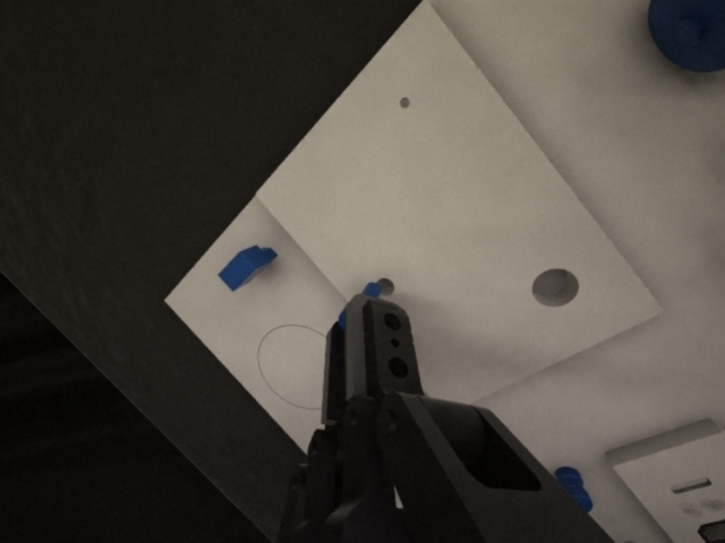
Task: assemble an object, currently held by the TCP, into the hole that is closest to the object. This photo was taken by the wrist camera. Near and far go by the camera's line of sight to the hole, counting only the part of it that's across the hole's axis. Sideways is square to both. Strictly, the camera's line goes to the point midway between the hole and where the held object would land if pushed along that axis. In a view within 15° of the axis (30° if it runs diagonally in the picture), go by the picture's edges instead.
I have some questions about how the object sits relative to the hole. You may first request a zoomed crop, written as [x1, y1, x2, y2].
[330, 230, 450, 350]
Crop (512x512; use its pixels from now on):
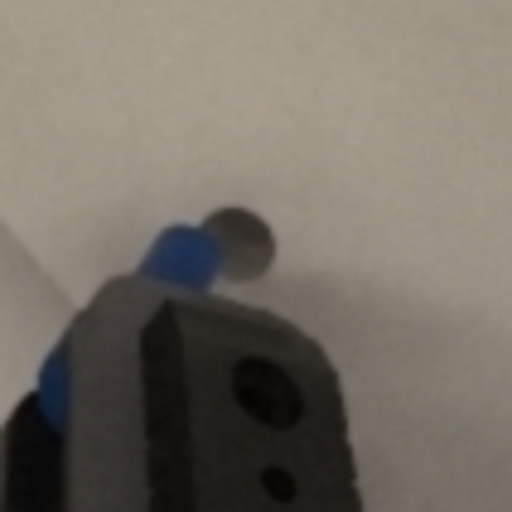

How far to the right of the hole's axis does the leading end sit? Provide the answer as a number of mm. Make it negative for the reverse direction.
-3.9

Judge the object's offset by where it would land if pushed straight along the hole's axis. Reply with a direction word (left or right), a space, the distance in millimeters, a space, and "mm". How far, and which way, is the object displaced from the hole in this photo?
left 3.9 mm

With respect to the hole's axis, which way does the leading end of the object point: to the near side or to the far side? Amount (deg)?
11° to the near side

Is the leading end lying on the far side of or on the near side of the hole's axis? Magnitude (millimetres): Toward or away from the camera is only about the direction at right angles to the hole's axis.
0.5 mm to the near side

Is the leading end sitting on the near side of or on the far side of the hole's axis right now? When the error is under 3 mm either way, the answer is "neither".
neither
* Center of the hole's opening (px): [234, 246]
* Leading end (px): [188, 254]
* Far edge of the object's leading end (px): [174, 280]
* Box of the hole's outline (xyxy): [196, 209, 273, 282]
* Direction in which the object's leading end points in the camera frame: [0.33, -0.45, 0.83]
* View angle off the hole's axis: 24°
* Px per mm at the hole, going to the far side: 8.2
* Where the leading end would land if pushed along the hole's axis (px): [206, 225]
